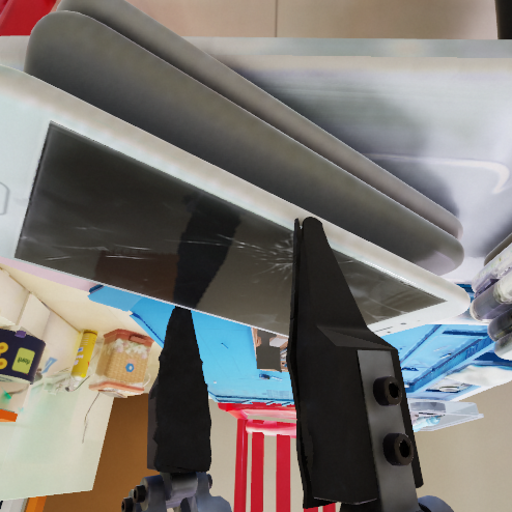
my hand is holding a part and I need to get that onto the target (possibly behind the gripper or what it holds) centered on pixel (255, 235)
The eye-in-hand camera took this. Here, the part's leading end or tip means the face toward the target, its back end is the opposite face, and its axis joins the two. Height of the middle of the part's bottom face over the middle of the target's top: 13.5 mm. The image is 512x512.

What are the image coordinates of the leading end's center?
(239, 261)

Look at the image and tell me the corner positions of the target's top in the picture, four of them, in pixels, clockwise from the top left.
(36, 21), (472, 267), (336, 315), (4, 198)

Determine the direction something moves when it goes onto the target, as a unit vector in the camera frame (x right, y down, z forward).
[0.06, -0.88, 0.46]

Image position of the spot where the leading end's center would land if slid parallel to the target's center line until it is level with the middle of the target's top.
(242, 228)

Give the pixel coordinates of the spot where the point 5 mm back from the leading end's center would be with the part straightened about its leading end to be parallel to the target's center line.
(237, 275)

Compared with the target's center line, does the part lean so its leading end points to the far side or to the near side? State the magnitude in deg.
0°

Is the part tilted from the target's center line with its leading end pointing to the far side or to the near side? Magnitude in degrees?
0°

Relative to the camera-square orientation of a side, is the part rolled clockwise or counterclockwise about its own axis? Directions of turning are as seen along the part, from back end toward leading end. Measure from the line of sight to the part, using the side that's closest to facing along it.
clockwise

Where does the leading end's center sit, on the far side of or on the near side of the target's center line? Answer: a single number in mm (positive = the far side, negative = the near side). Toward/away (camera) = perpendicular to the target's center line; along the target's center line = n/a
-4.1

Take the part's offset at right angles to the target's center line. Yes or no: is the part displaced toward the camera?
Yes
